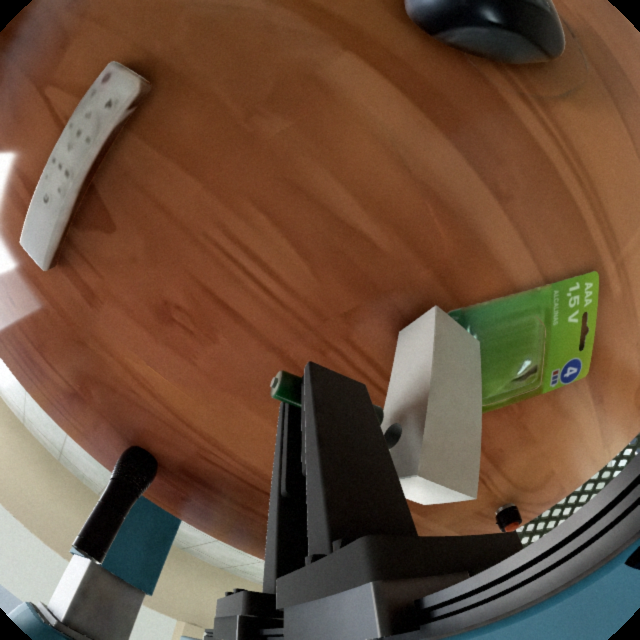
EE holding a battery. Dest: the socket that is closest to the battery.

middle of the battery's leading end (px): (376, 419)
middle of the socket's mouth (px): (391, 436)
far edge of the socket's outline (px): (385, 432)
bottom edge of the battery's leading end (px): (371, 430)
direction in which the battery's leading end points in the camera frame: [0.86, 0.41, 0.29]
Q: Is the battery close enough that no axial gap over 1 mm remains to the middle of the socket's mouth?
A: no
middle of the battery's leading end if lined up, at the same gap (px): (376, 428)
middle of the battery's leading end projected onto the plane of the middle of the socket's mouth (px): (390, 426)
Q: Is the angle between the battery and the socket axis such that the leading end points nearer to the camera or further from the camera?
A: further
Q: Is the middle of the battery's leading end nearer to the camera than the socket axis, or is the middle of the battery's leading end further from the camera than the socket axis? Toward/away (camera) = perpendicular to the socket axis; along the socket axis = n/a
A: further
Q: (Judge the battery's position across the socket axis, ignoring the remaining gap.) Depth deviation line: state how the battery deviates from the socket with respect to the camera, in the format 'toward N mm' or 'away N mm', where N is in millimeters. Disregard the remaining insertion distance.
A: away 3.9 mm
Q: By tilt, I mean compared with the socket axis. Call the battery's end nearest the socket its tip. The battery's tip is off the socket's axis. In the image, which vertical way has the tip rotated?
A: Up
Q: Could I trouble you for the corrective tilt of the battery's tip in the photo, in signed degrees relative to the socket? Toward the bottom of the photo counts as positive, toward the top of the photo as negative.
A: +9°
